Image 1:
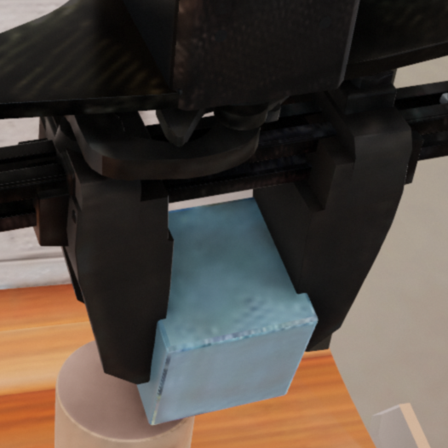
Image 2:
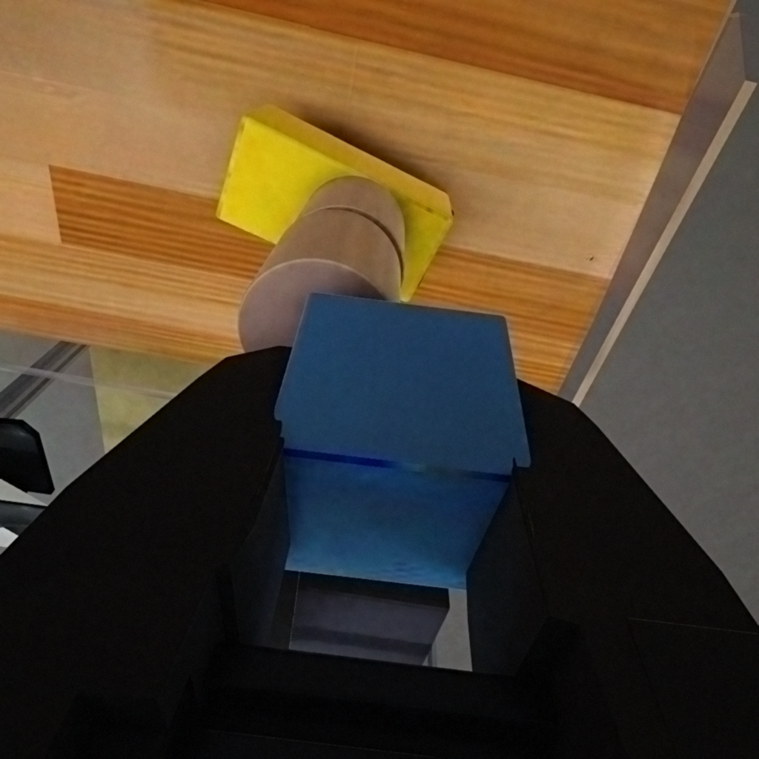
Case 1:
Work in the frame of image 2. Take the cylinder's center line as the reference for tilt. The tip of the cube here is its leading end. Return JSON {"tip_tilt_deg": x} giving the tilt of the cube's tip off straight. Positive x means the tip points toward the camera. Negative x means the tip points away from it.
{"tip_tilt_deg": 11.4}
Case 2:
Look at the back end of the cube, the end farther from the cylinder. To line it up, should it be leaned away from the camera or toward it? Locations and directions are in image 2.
Toward it
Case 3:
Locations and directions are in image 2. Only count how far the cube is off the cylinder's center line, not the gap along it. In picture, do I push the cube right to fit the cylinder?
No
